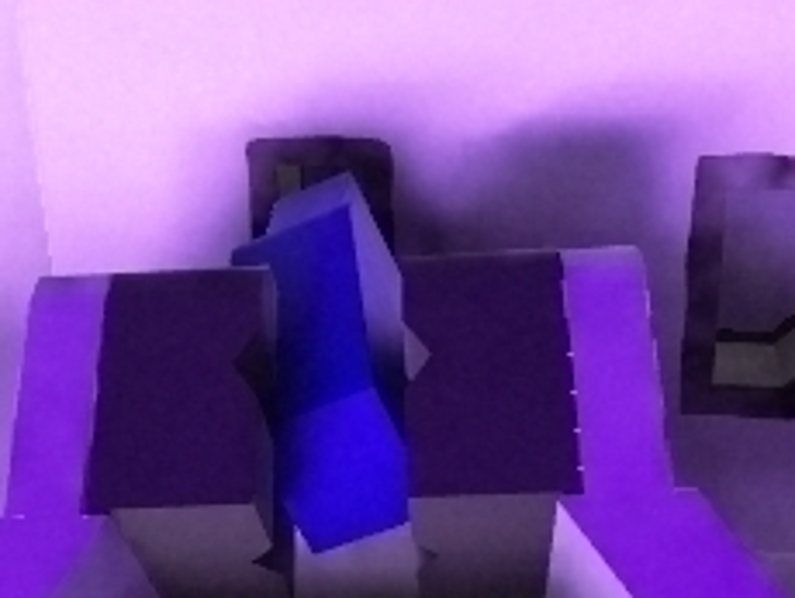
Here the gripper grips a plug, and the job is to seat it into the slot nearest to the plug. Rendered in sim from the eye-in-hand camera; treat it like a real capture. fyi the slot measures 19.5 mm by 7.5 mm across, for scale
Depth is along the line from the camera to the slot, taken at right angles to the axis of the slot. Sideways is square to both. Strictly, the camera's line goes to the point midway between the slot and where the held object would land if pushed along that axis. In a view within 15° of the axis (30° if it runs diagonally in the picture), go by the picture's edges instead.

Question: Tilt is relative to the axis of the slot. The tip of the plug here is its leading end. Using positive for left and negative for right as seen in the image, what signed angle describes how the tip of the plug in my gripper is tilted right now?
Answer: 7°

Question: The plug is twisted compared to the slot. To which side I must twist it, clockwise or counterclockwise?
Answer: Clockwise

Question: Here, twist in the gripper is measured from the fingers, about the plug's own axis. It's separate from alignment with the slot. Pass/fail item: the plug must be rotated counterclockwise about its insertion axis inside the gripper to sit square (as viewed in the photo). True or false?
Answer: False

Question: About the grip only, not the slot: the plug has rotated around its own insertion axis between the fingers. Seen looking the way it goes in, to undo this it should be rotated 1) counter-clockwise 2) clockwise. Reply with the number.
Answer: 2

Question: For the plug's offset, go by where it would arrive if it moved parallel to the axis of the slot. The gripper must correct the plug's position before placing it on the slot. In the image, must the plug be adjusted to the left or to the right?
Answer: To the left

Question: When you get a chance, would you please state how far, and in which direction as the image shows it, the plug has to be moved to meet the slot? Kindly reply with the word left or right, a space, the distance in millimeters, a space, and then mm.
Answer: left 3.2 mm

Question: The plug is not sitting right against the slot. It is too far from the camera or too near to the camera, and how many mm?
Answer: Too near to the camera, by 2.6 mm.

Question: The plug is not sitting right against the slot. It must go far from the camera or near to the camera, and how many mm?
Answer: Far from the camera, by 2.6 mm.
